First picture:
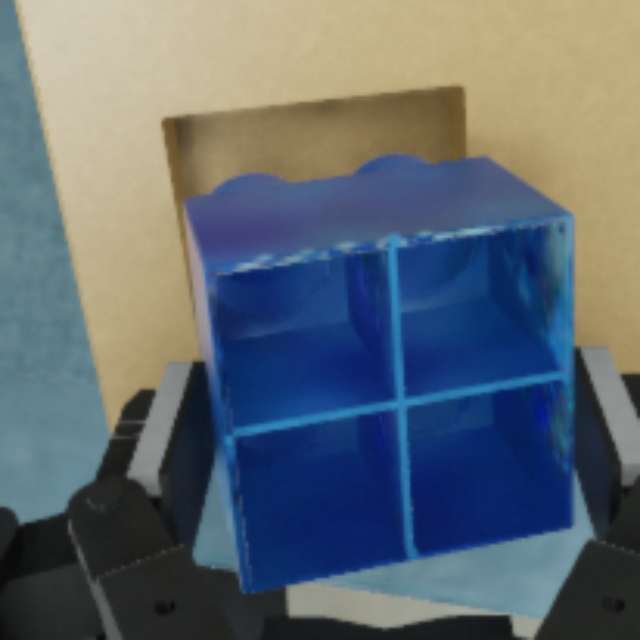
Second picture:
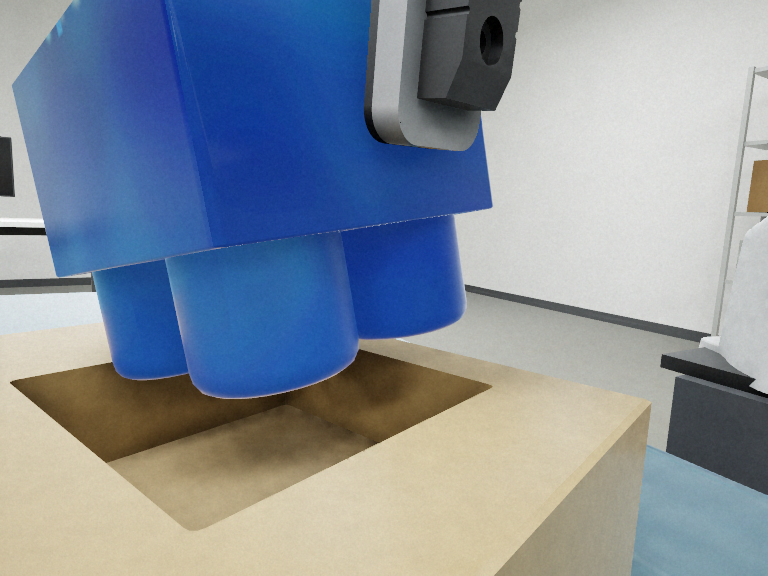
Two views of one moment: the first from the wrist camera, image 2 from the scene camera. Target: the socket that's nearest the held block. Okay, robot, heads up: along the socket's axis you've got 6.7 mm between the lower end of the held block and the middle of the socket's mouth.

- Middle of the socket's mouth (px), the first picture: (325, 236)
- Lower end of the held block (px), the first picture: (327, 281)
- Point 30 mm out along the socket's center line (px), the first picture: (335, 303)
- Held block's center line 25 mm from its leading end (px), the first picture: (355, 327)
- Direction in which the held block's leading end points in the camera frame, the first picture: [-0.18, -0.28, 0.94]
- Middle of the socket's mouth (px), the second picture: (262, 383)
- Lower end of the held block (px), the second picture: (297, 344)
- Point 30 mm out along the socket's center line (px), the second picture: (263, 231)
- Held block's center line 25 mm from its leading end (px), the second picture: (275, 225)
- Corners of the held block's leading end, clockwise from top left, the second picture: (101, 378), (314, 314), (489, 312), (259, 415)
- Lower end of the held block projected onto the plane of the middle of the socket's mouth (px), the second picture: (297, 375)
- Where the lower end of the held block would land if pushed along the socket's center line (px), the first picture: (325, 267)
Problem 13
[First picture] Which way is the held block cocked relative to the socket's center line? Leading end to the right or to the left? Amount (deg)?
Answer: 10° left
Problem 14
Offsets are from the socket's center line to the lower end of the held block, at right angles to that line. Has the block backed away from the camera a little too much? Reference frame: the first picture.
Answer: Yes
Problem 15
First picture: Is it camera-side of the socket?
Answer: No.
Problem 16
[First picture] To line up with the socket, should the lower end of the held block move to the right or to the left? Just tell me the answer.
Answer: Right
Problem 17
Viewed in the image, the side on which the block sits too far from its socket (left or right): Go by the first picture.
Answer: Left
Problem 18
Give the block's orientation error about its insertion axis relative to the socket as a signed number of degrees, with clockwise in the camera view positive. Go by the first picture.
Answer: 2°
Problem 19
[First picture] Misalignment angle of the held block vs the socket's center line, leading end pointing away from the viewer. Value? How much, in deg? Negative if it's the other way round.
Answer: +6
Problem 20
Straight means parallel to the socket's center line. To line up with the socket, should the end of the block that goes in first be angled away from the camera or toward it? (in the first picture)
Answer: toward
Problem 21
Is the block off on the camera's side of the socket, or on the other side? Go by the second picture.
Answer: the other side
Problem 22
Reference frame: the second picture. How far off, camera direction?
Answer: 4 mm too far from the camera.
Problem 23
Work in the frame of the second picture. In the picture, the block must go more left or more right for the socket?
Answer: More left
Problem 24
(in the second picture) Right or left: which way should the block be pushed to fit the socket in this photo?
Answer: It should be pushed to the left.
